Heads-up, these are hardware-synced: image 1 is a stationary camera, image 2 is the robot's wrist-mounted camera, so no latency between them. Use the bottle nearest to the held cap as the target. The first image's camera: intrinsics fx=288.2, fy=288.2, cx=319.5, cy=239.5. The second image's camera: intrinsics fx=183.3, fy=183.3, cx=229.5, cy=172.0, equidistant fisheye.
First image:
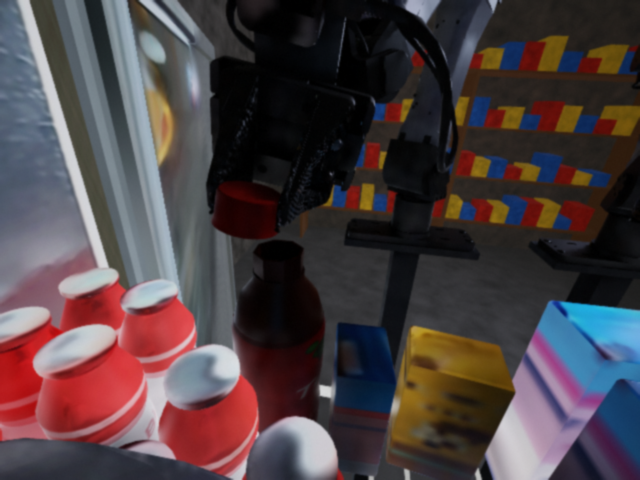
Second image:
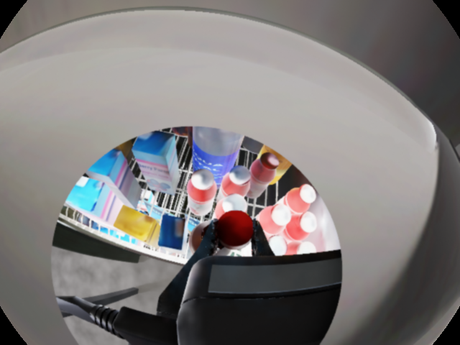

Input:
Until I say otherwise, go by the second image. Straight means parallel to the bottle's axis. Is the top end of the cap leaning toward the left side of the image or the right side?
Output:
Left side
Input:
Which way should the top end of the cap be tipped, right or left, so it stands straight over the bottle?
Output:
It should be tipped right.
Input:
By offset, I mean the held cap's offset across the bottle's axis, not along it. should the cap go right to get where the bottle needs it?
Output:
no
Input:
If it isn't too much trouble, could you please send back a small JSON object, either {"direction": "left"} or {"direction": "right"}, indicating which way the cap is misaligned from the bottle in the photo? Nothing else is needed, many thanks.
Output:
{"direction": "right"}
